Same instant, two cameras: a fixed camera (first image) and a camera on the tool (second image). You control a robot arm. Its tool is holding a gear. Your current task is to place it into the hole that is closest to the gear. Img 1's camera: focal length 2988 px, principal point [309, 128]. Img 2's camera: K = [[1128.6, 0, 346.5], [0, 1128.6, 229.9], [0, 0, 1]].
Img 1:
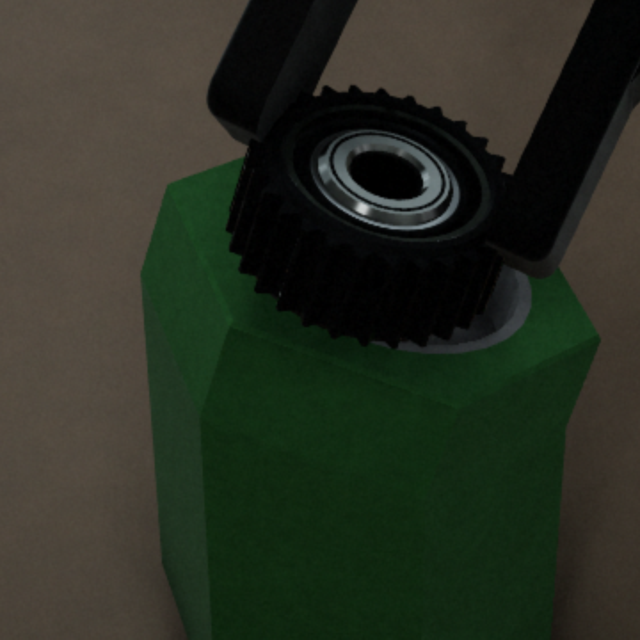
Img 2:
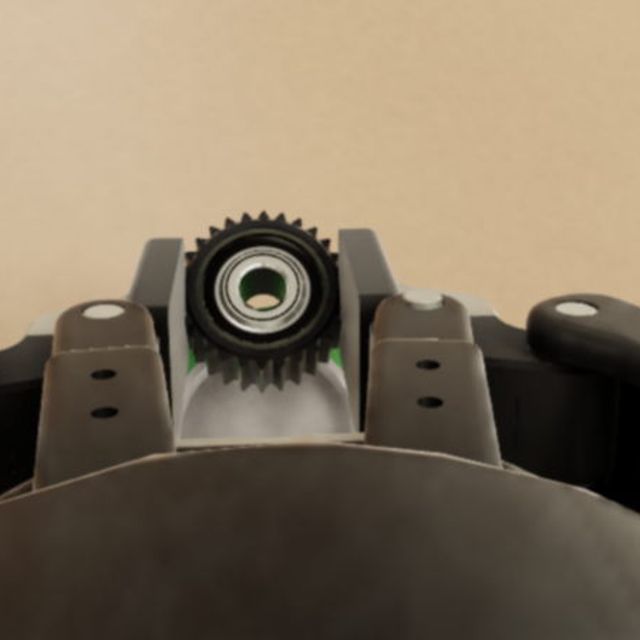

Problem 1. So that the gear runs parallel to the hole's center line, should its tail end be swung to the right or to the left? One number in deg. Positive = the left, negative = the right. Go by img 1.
0

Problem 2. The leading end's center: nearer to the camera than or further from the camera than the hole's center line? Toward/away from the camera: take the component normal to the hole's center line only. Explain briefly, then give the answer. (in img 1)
Leading end at [358, 258], hole at [384, 257]
Gap along the axis ≈ 9.7 mm
Pushed straight in, it lands at [332, 332]
Its miss has a component of 87.8 px nearer to the camera
Scale that way ≈ 5.03 px/mm
Offset = 87.8 / 5.03 = 17.5 mm
So: nearer

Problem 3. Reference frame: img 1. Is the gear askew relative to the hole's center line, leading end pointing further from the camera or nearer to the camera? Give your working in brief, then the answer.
If it were straight, the gear would be seen about 58° from end-on
It's seen about 51° from end-on
Its tail end leans 58 - 51 = 7° nearer to the camera, so its leading end points further from the camera
So: further

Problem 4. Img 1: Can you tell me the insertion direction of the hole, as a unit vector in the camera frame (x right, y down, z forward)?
[-0.27, 0.82, 0.50]

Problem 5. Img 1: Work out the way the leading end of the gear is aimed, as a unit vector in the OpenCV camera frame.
[-0.24, 0.76, 0.60]

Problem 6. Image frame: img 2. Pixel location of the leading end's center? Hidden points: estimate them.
[263, 315]

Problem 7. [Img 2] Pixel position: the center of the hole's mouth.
[266, 428]

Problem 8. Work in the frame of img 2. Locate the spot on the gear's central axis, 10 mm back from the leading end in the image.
[262, 291]

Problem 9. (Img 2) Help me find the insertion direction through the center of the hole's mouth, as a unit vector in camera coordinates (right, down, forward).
[-0.08, 0.36, 0.93]

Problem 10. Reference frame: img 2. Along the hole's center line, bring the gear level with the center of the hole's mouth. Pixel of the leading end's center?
[262, 331]
